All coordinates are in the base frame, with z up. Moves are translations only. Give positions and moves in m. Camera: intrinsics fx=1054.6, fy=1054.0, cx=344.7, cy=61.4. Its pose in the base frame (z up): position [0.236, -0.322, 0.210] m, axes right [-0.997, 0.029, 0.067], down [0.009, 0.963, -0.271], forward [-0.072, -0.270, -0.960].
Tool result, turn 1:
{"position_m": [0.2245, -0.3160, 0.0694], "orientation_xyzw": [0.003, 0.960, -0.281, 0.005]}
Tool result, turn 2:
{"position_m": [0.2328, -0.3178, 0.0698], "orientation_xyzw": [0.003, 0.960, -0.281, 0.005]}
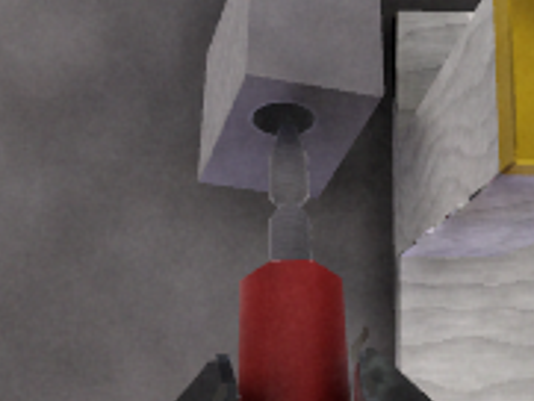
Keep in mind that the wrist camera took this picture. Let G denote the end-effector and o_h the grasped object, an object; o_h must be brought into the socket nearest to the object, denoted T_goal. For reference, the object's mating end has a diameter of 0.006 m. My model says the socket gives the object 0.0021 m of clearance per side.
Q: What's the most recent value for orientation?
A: [0.003, 0.960, -0.281, 0.005]
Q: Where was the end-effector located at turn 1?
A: [0.2245, -0.3160, 0.0694]
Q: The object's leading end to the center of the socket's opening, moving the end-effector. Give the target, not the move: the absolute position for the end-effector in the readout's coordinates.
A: [0.2335, -0.3194, 0.0690]
